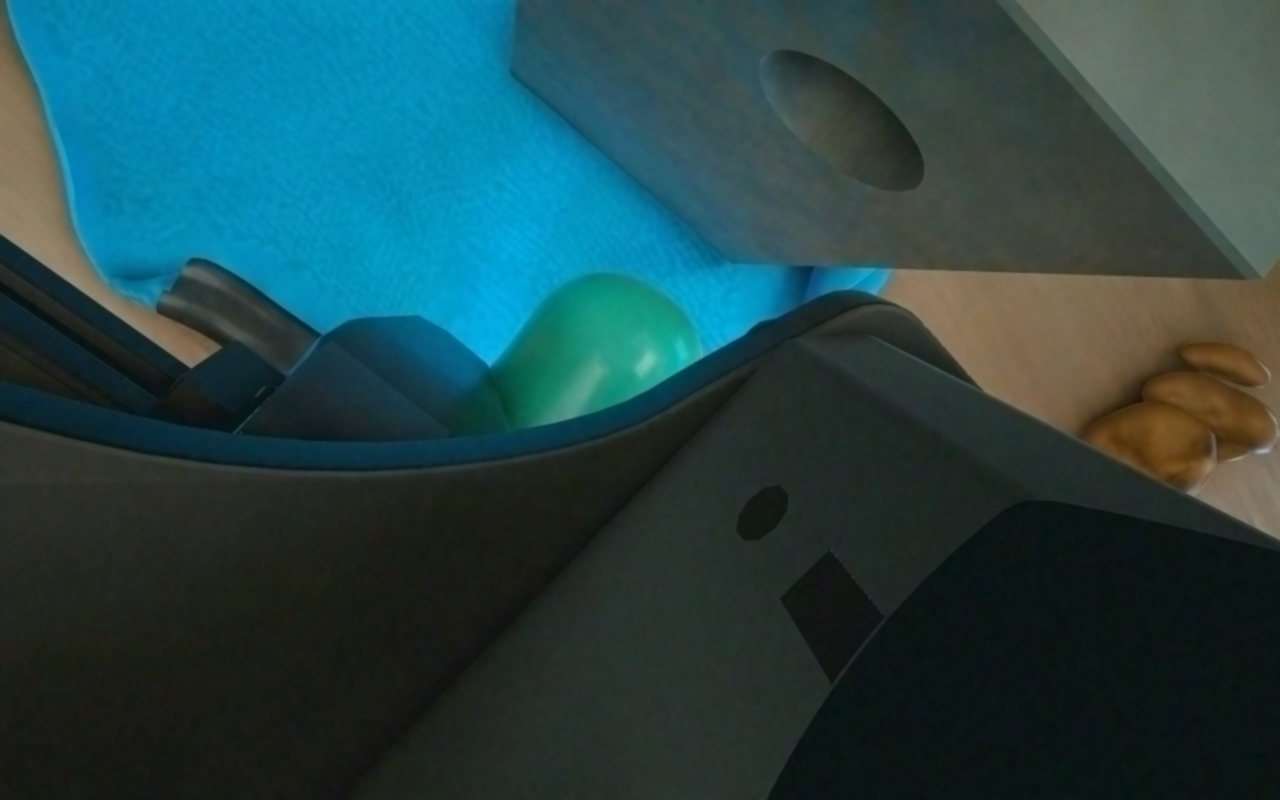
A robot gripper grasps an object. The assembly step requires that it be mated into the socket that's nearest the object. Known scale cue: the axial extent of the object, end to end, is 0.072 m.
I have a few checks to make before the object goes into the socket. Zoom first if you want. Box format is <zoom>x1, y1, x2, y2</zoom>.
<zoom>470, 0, 1060, 590</zoom>
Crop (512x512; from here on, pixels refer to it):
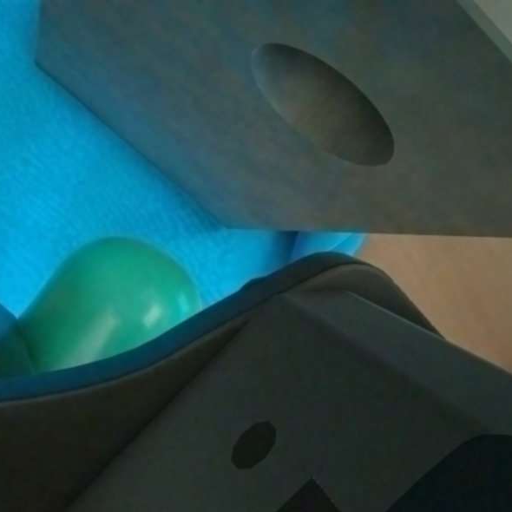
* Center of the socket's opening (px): (319, 108)
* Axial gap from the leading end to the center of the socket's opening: 28.3 mm
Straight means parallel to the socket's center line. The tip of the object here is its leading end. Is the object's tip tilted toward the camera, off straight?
Yes.
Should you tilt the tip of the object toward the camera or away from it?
away
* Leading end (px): (179, 263)
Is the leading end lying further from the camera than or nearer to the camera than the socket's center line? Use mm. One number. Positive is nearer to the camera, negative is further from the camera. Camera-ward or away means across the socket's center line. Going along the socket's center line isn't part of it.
0.1
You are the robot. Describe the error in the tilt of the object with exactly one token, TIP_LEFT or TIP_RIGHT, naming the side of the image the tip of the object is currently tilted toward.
TIP_RIGHT
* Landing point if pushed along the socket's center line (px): (306, 97)
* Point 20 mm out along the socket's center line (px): (229, 226)
